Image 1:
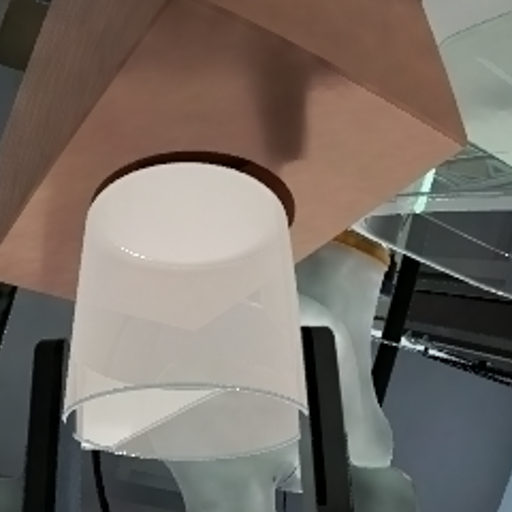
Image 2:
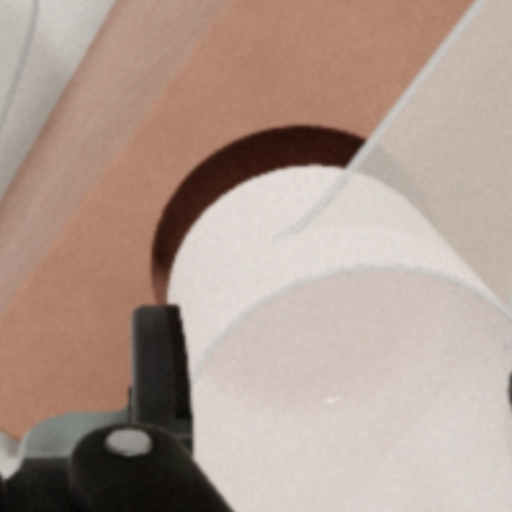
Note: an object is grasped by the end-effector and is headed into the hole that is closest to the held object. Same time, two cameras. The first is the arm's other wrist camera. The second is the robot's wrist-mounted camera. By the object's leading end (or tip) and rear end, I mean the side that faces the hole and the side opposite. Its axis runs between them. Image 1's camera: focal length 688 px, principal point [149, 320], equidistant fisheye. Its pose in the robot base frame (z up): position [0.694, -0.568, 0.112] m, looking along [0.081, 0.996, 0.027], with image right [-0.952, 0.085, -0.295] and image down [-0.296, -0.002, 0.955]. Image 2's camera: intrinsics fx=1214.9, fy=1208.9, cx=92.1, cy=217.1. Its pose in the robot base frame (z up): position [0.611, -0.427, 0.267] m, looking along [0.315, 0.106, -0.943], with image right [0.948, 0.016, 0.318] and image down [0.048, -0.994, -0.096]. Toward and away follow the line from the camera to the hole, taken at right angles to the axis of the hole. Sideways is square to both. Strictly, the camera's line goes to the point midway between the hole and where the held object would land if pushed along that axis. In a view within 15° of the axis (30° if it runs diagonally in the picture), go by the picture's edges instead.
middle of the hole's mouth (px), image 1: [192, 216]
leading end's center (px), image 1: [186, 218]
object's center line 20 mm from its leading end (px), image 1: [187, 298]
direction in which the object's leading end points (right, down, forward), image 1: [0.02, -0.90, 0.43]
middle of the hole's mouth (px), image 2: [294, 263]
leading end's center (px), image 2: [303, 290]
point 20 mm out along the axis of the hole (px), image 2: [315, 313]
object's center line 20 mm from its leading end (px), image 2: [325, 344]
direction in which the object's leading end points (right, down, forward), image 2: [0.00, -0.34, 0.94]
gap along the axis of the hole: 3.0 mm
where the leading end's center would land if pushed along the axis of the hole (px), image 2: [300, 283]
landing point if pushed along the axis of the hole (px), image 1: [186, 207]
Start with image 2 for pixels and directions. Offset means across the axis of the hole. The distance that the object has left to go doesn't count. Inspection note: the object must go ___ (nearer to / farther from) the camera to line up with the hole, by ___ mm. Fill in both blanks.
Nearer to, 3.6 mm
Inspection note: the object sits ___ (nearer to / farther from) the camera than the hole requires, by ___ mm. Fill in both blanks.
Farther from, 3.6 mm
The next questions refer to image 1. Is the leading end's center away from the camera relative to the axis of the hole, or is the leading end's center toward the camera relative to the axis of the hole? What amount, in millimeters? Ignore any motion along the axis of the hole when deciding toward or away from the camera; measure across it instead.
toward, 3.4 mm
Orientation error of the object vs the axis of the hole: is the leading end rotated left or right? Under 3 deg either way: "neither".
neither
